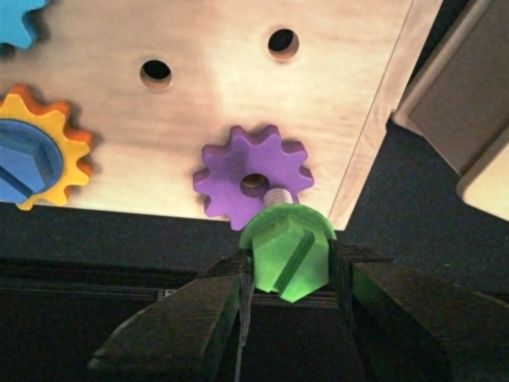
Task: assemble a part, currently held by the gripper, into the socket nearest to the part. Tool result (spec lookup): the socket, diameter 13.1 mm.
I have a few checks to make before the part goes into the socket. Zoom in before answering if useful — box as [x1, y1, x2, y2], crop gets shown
[220, 120, 390, 290]
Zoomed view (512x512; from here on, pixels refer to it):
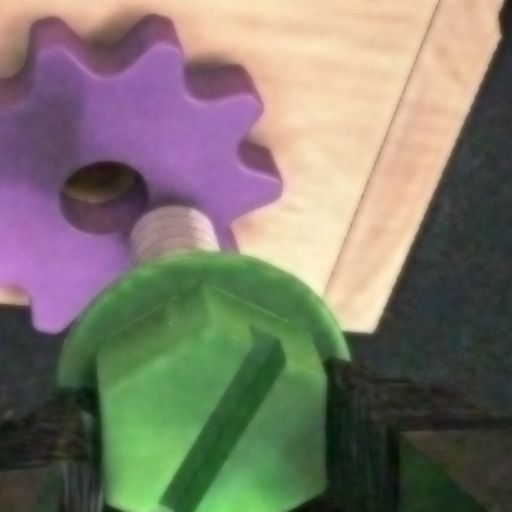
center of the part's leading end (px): (176, 236)
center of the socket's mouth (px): (104, 199)
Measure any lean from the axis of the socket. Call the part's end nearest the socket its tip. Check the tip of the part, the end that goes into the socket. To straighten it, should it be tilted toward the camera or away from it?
Toward the camera
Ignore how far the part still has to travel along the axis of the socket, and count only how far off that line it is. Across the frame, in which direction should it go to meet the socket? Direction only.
left
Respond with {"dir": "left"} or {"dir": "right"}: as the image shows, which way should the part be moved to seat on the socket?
{"dir": "left"}
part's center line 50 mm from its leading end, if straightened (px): (247, 488)
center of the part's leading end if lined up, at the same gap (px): (106, 208)
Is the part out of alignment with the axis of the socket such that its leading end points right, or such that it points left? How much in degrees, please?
right, 1.9 degrees
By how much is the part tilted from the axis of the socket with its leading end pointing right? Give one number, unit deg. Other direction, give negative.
1.9
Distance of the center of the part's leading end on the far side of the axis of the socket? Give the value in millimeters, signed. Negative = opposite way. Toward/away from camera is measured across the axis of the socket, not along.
8.1
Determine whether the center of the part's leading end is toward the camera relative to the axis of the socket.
no
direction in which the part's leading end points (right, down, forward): [-0.03, -0.36, 0.93]
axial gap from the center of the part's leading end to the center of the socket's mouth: 2.4 mm
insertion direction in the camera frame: [-0.12, -0.58, 0.80]
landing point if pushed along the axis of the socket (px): (173, 226)
